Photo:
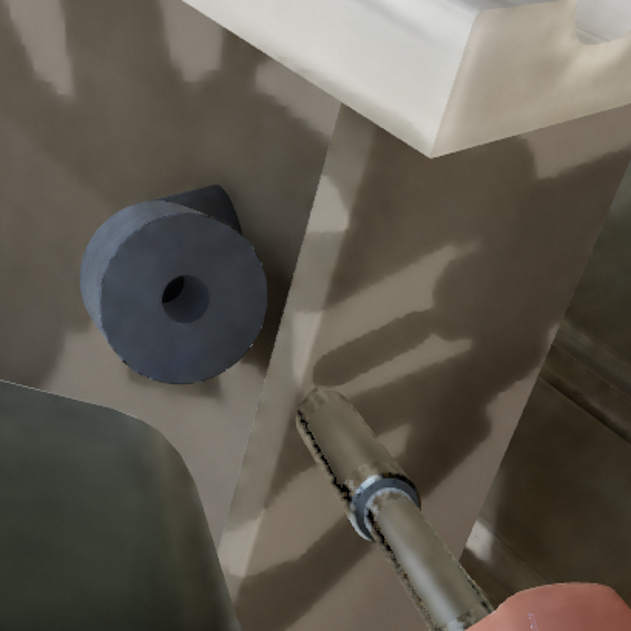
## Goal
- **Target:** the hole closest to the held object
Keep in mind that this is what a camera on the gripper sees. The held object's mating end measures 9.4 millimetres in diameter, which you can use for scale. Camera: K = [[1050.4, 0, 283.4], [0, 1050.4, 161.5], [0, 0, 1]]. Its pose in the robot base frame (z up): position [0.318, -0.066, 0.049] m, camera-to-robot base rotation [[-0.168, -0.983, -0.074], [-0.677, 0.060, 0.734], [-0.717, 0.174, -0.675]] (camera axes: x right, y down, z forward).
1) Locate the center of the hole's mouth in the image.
[185, 299]
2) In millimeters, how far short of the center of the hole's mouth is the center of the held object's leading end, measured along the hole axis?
100.3 mm
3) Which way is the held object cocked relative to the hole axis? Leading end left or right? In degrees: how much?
Right, 6.4°
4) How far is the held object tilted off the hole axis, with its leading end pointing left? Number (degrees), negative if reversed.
-6.4
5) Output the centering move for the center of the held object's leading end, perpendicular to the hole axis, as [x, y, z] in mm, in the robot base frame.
[-0.1, -0.1, -0.2]
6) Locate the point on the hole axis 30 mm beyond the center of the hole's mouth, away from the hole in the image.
[212, 320]
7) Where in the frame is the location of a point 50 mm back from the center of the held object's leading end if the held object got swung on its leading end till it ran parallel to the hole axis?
[439, 496]
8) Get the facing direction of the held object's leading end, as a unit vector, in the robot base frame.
[0.06, 0.84, -0.54]
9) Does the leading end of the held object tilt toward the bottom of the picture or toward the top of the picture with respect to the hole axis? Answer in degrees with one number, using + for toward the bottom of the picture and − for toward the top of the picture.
-3.4
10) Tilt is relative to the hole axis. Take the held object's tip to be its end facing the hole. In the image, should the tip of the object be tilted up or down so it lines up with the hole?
down
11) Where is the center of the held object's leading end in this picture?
[309, 395]
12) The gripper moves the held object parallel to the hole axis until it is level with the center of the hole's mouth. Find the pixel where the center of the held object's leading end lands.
[185, 298]
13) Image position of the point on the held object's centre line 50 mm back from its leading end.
[396, 523]
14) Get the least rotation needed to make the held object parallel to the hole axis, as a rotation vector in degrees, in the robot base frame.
[7, 1, 2]
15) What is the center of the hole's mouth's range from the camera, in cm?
27.7 cm
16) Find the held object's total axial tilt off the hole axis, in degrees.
7.2°
